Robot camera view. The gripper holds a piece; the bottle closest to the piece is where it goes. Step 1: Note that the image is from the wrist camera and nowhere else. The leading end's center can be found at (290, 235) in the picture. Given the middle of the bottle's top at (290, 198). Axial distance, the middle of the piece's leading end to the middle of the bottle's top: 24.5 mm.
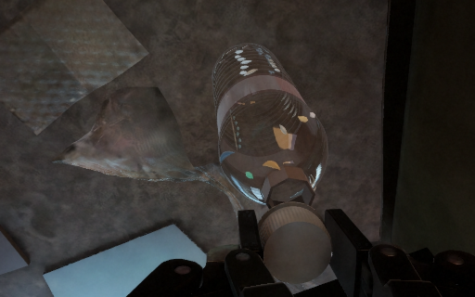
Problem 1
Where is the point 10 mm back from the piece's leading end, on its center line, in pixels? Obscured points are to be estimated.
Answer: (295, 246)

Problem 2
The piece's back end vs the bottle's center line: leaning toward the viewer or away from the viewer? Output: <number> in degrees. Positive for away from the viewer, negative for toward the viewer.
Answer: -14.8

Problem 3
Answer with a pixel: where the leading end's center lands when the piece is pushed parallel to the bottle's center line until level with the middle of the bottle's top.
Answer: (279, 201)

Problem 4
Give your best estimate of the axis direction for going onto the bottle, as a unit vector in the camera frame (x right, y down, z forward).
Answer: [-0.09, -0.47, 0.88]

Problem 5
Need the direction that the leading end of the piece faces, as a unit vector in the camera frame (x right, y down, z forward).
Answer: [-0.05, -0.23, 0.97]
